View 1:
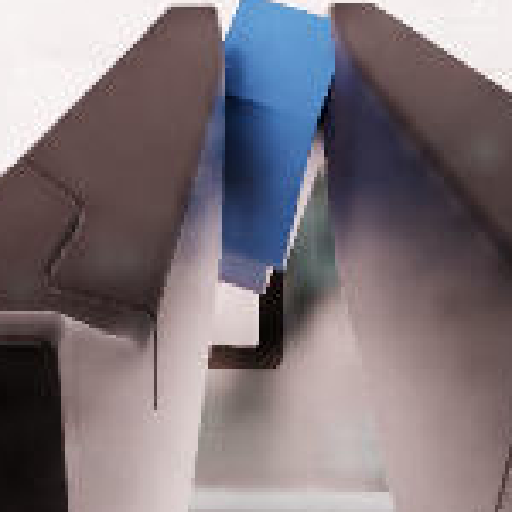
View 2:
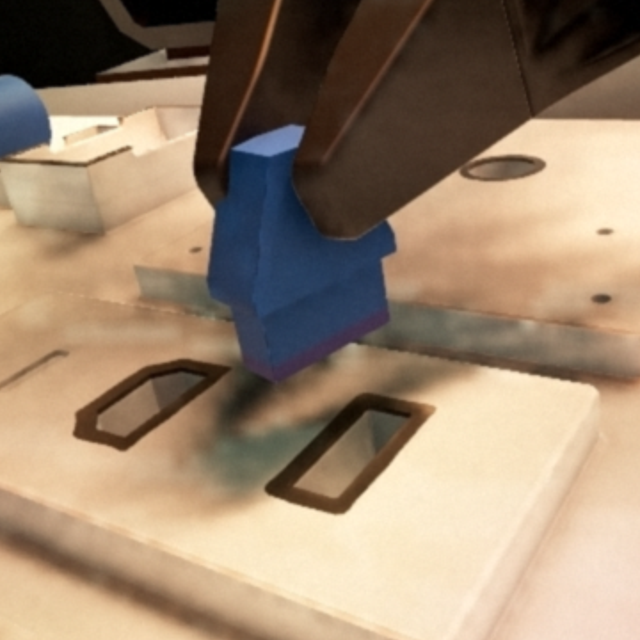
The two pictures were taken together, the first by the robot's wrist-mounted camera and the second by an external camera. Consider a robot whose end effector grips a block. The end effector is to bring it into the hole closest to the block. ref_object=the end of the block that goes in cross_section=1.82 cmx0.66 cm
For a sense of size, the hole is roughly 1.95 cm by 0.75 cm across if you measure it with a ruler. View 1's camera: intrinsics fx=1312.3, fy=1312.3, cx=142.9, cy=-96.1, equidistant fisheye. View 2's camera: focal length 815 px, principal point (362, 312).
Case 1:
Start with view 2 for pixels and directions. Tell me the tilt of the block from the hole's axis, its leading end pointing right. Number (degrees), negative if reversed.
1
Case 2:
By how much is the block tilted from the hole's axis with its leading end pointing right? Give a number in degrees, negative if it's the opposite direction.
1
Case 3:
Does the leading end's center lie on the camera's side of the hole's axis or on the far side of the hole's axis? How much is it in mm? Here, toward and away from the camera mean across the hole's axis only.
far side, 2.0 mm
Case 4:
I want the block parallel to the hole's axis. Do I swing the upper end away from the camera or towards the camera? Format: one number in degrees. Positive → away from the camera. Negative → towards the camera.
0
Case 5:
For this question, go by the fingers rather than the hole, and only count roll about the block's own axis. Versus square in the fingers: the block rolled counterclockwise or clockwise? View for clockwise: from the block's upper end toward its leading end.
clockwise
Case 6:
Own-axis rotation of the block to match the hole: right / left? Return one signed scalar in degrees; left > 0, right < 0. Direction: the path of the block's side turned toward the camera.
-17
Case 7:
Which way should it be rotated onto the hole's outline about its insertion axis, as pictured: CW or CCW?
CCW
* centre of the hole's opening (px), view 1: (225, 259)
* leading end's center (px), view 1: (259, 202)
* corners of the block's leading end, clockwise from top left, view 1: (256, 115), (320, 134), (263, 295), (195, 273)
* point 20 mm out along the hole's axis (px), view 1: (231, 172)
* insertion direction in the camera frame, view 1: [0.02, 0.63, 0.78]
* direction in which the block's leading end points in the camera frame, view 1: [0.02, 0.64, 0.77]
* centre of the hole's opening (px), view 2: (353, 447)
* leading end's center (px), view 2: (319, 343)
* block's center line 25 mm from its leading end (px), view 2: (281, 146)
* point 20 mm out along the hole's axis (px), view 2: (331, 309)
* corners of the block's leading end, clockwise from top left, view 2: (244, 366), (356, 308), (390, 321), (276, 384)
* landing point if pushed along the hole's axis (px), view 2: (336, 441)
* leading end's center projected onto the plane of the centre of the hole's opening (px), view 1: (252, 263)
